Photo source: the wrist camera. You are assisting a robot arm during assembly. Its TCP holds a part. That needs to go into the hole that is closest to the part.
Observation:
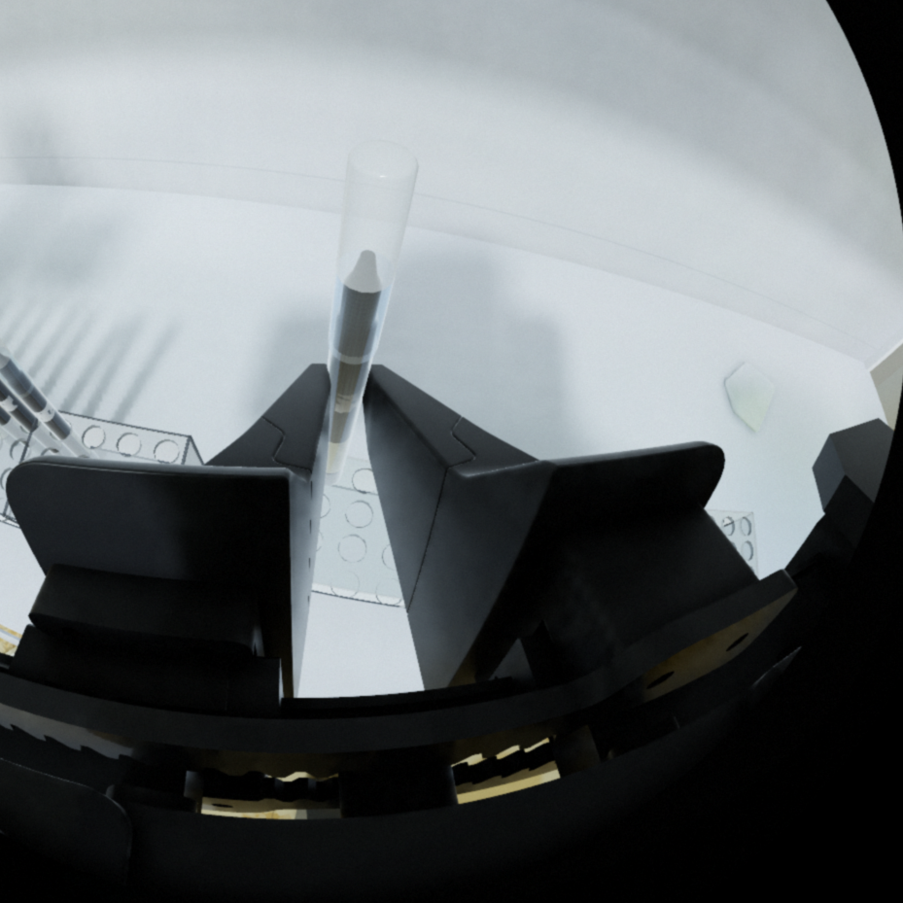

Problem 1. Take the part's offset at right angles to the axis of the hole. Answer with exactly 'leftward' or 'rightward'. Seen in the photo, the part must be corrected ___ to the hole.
leftward

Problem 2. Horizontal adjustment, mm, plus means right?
-2.2 mm

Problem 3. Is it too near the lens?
No

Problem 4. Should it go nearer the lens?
Yes
